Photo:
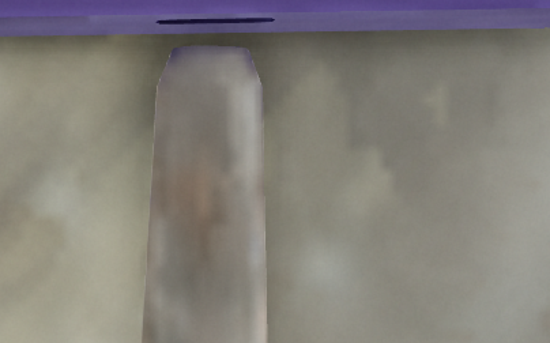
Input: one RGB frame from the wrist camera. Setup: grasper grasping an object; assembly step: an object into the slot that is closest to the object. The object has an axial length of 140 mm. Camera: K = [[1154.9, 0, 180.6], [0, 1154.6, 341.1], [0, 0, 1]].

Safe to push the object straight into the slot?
Not yet. Swing the object's tail end 11° away from the camera, pivoting on its leading end. Move the object 1 mm right and 2 mm toward the camera. Then guide it straight in.
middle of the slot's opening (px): [215, 21]
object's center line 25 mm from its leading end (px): [205, 284]
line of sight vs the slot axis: 78°
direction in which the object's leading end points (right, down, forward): [0.02, -0.99, 0.13]
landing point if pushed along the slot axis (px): [210, 24]
